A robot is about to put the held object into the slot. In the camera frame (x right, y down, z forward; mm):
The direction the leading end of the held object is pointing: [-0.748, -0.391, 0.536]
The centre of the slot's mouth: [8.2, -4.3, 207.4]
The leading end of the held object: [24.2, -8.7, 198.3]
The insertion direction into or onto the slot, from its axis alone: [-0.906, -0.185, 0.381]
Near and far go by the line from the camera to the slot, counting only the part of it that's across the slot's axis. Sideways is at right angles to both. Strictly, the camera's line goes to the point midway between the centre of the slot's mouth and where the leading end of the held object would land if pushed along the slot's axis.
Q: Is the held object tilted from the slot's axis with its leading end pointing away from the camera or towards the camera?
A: Away
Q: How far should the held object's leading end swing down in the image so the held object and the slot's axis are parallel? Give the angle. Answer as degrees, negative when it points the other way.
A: +13
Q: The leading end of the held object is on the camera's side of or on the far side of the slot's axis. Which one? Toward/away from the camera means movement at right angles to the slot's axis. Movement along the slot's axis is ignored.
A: Camera's side
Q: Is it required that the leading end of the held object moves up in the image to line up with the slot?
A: No
